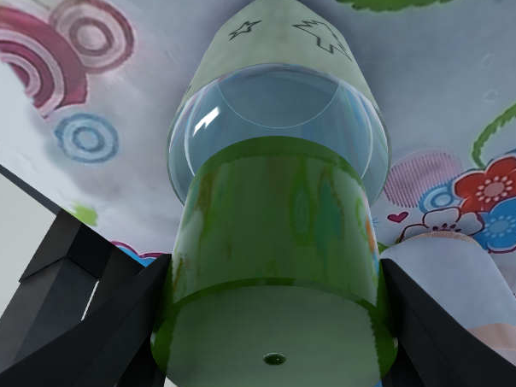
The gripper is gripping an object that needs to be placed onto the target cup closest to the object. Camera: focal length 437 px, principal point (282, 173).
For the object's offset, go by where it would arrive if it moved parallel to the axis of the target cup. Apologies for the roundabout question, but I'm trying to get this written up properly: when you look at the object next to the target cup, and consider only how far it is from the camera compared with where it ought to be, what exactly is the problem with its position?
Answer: It's too far from the camera

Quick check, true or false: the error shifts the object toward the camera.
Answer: False

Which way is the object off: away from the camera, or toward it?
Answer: away
